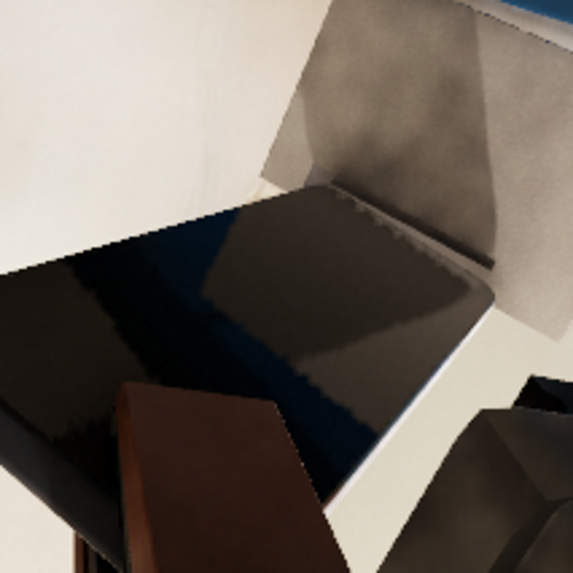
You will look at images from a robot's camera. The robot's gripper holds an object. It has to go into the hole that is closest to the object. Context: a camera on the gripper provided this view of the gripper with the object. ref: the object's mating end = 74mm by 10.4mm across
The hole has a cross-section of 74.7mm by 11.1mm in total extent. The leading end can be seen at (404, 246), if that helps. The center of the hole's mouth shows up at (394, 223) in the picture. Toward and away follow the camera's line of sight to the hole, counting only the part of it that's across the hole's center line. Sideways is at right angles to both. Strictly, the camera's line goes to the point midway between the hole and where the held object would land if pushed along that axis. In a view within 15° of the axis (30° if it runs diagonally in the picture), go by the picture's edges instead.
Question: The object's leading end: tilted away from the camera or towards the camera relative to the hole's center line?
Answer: towards
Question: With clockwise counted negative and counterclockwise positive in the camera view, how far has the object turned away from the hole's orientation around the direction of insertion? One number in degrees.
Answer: -3°
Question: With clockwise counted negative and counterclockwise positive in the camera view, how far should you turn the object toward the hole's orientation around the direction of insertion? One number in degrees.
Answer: +3°
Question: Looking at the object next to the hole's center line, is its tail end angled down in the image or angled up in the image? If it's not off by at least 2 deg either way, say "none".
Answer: none
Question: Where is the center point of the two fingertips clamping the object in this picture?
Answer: (176, 455)
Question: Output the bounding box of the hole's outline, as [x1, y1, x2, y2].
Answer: [301, 162, 496, 288]
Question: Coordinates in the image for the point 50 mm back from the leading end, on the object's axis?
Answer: (348, 280)
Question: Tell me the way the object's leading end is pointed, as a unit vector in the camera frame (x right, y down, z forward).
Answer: [0.40, -0.15, 0.90]
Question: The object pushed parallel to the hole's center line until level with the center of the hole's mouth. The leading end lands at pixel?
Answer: (406, 245)
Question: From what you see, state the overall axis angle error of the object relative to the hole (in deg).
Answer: 3 deg
